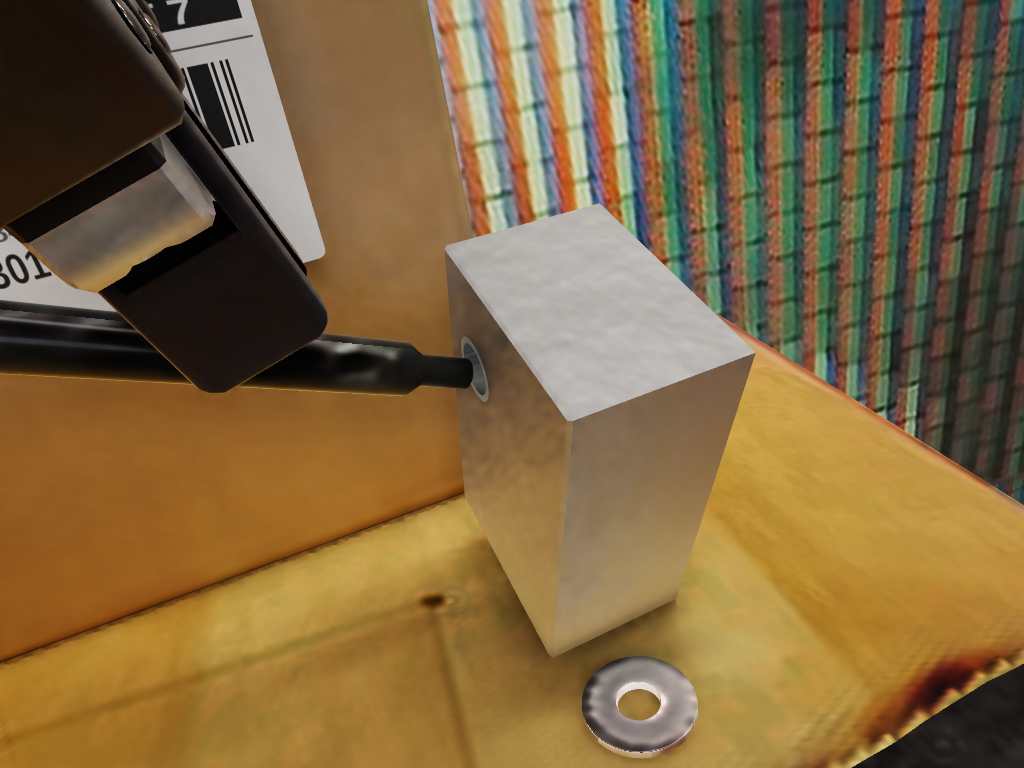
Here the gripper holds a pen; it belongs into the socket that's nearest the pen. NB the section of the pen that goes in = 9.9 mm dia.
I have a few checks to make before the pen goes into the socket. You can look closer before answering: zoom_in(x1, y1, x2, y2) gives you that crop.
zoom_in(330, 270, 530, 470)
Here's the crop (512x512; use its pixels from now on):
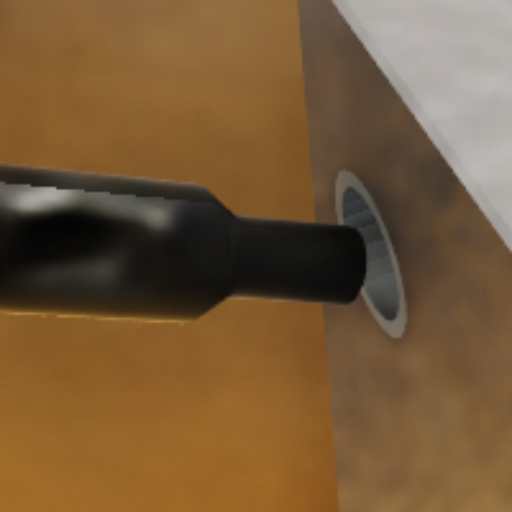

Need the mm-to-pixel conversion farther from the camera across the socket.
3.5

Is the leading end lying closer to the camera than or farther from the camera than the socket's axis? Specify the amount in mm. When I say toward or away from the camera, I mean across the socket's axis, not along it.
0 mm

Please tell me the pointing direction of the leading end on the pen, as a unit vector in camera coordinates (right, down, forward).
[0.82, 0.06, 0.58]

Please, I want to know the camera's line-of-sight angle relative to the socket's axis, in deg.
75°

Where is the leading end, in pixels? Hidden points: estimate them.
(345, 265)

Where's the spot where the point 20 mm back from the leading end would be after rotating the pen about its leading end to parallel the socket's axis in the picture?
(90, 350)

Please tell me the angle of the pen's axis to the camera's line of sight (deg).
59°

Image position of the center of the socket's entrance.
(369, 254)

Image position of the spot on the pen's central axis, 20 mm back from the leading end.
(98, 245)

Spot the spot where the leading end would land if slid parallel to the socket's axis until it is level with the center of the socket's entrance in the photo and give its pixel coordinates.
(370, 257)

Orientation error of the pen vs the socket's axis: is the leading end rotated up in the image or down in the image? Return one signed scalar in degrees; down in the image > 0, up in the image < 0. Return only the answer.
+20

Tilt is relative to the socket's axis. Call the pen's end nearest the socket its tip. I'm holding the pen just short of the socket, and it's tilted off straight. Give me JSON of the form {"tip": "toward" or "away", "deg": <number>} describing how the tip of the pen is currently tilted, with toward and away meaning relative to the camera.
{"tip": "away", "deg": 19}

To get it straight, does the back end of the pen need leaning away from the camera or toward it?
Away from the camera

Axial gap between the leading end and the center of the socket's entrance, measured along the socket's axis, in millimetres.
2 mm
